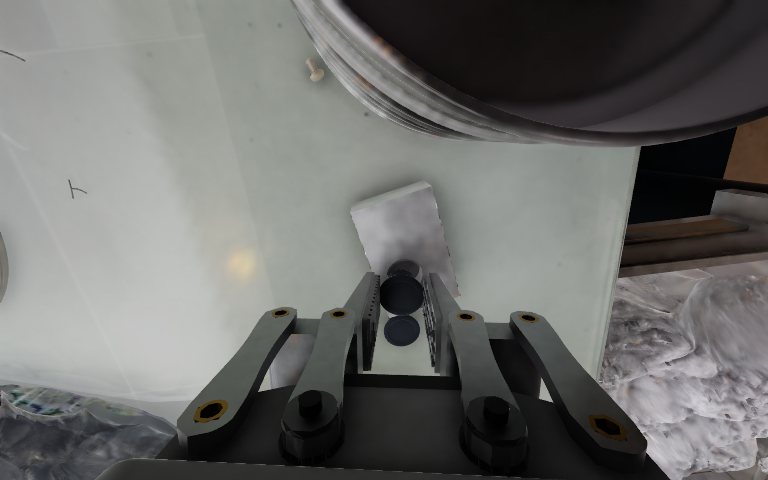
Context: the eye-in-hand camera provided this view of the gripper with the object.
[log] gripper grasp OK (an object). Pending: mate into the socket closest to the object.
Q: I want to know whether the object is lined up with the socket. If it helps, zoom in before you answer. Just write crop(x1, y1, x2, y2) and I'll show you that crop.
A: crop(350, 220, 450, 320)
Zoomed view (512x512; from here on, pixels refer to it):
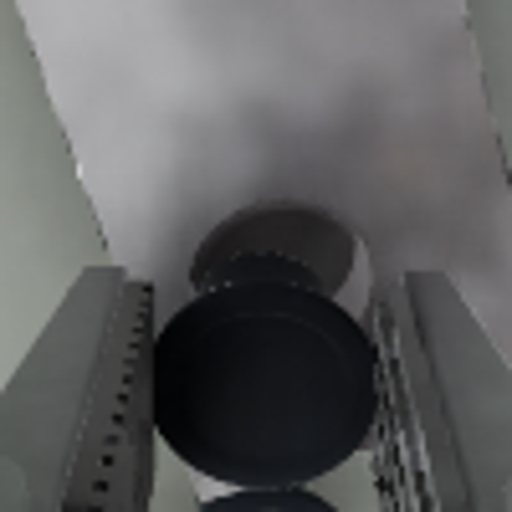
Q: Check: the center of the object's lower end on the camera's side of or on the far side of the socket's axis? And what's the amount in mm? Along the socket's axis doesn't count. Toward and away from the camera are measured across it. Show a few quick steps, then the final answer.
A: Leading end at [262, 313], socket at [280, 283]
Gap along the axis ≈ 3.2 mm
Pushed straight in, it lands at [259, 300]
Its miss has a component of 11.0 px away from the camera
Scale that way ≈ 7.66 px/mm
Offset = 11.0 / 7.66 = 1.4 mm
Answer: Far side, 1.4 mm
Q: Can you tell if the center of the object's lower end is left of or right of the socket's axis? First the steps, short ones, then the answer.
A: Leading end at [262, 313], socket at [280, 283]
Gap along the axis ≈ 3.2 mm
Pushed straight in, it lands at [259, 300]
Its miss has a component of 24.5 px left
Scale that way ≈ 8.54 px/mm
Offset = 24.5 / 8.54 = 2.9 mm
Answer: Left
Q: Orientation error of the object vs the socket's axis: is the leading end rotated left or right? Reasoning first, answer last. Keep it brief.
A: Leading end at [262, 313]
10 mm back along its center line: [262, 358]
If it were straight, that would be at [272, 355]
The difference has a component of 10.5 px left
At about 9.17 px/mm, that's 10.5 / 9.17 = 1.1 mm
Its back end leans asin(1.1 / 10) = 6° that way, so its leading end points right
Answer: Right
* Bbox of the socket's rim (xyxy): [189, 199, 371, 365]
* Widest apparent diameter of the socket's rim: 184 px
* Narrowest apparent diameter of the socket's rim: 164 px
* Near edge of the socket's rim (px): [259, 202]
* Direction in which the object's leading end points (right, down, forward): [0.05, -0.36, 0.93]
